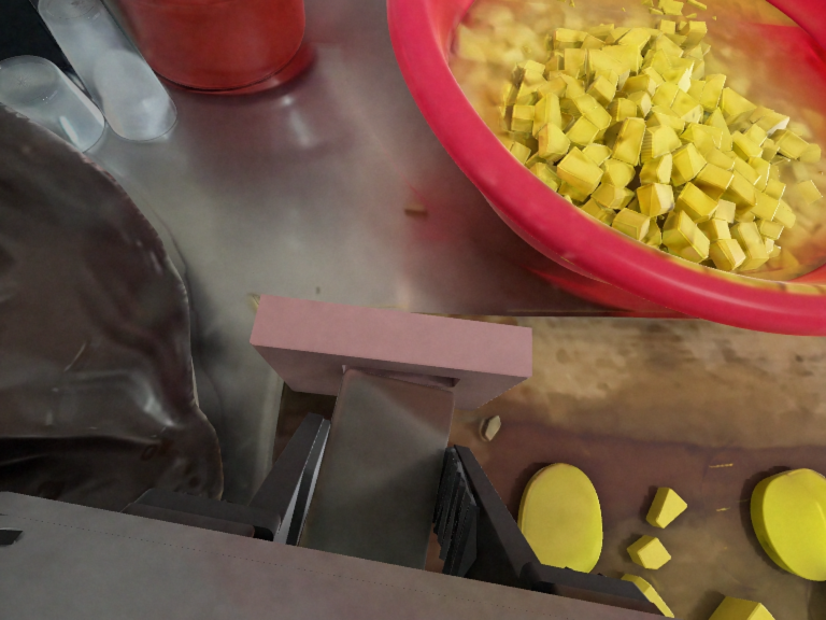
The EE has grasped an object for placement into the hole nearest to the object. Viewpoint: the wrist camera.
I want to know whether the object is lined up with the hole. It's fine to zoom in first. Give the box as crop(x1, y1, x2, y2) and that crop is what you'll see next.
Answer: crop(210, 290, 540, 620)
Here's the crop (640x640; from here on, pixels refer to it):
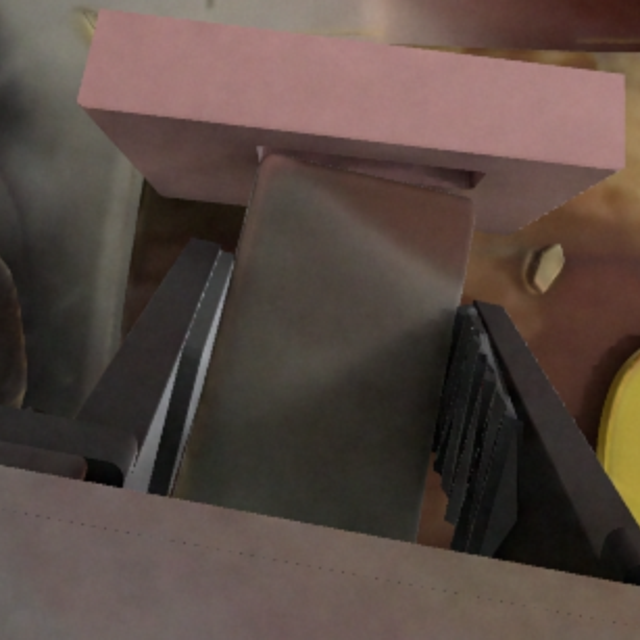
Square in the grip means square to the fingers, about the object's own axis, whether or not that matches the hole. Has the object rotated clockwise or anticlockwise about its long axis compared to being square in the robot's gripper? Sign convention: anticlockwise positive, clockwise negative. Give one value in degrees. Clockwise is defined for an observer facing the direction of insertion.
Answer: -3
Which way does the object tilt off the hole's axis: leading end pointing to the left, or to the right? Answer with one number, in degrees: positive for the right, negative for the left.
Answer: 6
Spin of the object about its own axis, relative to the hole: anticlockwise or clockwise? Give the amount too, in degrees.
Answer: Clockwise, 7°
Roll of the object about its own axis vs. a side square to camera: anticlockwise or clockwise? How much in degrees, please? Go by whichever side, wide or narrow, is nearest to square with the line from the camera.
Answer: Clockwise, 9°
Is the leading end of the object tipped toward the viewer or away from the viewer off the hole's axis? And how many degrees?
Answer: Toward, 3°
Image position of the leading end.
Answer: (368, 178)
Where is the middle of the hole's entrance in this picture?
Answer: (370, 169)
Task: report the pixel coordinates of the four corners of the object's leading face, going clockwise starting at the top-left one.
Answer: (267, 147), (480, 198), (457, 205), (262, 158)
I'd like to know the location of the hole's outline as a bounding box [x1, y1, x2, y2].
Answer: [256, 145, 489, 190]
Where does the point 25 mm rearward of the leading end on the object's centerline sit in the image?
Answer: (343, 296)
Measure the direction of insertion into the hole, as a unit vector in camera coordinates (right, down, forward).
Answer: [0.09, -0.93, 0.36]
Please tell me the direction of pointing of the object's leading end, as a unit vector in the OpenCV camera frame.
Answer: [0.20, -0.93, 0.31]
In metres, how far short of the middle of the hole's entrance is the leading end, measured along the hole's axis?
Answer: 0.0022 m
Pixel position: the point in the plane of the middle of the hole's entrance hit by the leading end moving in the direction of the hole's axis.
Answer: (369, 168)
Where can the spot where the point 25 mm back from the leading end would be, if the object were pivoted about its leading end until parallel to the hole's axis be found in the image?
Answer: (355, 297)
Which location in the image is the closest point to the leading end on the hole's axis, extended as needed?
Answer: (369, 178)
